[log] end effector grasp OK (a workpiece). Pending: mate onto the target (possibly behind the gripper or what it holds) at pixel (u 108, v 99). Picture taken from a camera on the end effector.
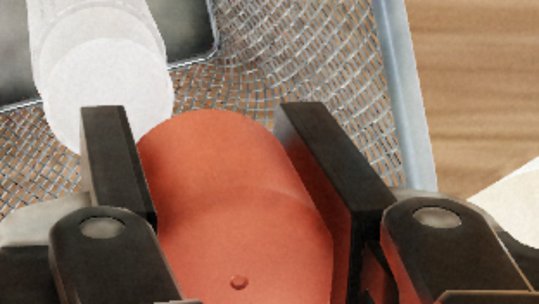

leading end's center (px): (204, 190)
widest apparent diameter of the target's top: 131 px
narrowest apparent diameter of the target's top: 121 px
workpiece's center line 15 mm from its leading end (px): (223, 240)
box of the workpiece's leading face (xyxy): [116, 108, 292, 268]
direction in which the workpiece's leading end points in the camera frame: [-0.04, -0.31, 0.95]
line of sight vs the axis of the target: 21 degrees
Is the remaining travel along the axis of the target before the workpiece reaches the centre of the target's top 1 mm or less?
no
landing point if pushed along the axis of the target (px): (174, 116)
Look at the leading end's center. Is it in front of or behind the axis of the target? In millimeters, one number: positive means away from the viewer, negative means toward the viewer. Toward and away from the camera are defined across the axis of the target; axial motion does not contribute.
7
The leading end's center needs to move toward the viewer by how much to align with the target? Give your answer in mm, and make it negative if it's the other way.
7
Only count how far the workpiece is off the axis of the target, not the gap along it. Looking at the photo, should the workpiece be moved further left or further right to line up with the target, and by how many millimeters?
Further left, 10 mm
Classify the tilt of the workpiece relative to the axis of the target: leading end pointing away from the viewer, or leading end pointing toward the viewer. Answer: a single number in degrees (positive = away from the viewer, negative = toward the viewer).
-1
